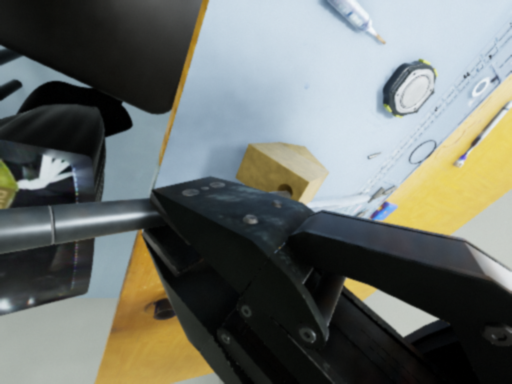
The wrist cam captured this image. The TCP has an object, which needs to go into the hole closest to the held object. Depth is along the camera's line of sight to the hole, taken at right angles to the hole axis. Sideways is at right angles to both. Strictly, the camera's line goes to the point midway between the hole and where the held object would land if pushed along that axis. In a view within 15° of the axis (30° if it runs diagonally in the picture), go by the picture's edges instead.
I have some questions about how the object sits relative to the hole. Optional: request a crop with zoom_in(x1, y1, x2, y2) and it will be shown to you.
zoom_in(240, 140, 340, 240)
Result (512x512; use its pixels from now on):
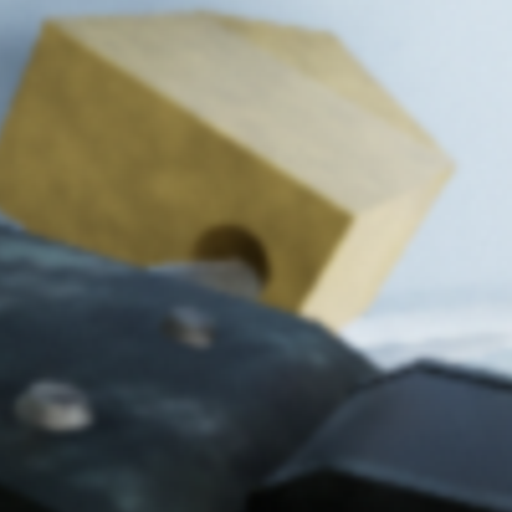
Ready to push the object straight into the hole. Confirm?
Not yet. Tilt the object's back end 12° toward the bottom of the picture and 5° to the near side, pivoting on its leading end. Move the object 3 mm toward the top of the picture and 3 mm to the far side. Then guide it straight in.
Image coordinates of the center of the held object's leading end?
(240, 286)
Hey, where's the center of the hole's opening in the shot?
(229, 266)
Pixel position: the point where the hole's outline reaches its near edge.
(264, 248)
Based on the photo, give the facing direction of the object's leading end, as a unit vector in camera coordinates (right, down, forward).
[0.68, -0.06, 0.74]
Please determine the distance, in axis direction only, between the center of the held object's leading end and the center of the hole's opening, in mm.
5
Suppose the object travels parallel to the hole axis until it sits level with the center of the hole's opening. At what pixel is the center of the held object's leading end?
(258, 277)
